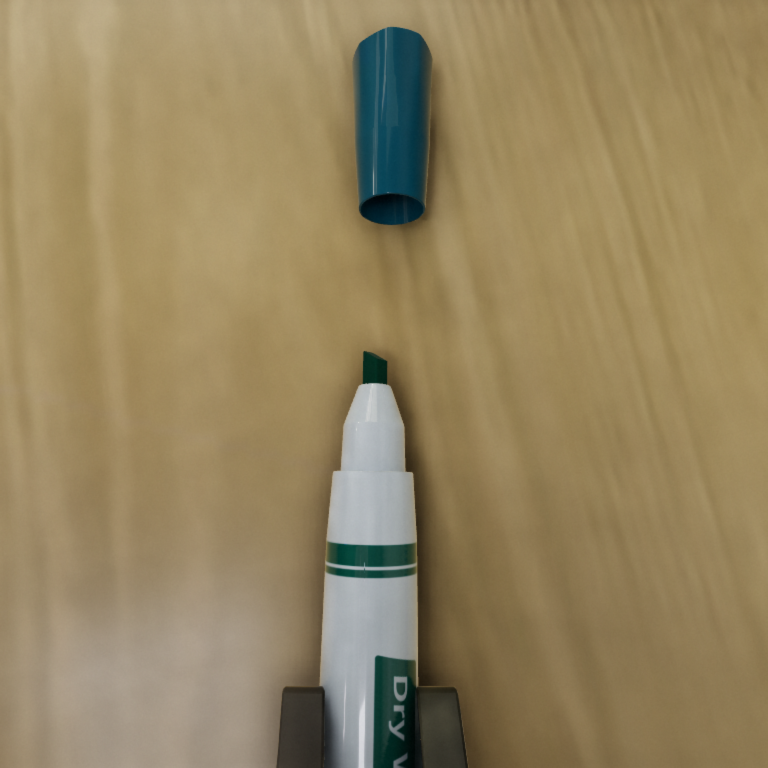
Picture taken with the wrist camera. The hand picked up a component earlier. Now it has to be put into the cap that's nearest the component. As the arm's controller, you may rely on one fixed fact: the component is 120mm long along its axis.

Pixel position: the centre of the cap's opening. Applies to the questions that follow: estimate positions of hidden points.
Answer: (391, 210)

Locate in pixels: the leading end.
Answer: (372, 350)

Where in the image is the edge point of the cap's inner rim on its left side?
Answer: (360, 209)

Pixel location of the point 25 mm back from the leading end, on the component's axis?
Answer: (370, 474)

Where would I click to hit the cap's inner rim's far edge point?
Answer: (391, 224)

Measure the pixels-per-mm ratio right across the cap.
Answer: 4.8

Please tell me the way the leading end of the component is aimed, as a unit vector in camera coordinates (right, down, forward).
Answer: [0.02, -0.98, 0.19]

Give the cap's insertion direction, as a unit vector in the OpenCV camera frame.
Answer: [0.00, -0.99, 0.17]

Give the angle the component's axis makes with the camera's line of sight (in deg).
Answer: 76

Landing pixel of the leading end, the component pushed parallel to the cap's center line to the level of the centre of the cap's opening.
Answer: (373, 217)

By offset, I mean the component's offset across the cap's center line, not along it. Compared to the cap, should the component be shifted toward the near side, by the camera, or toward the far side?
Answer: Toward the near side, 3.4 mm.

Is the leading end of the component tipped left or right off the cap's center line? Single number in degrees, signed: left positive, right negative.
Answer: -1

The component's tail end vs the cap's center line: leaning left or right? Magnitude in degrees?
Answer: 1 degree left

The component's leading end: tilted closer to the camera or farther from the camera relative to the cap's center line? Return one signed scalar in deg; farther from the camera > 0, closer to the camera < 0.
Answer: +1
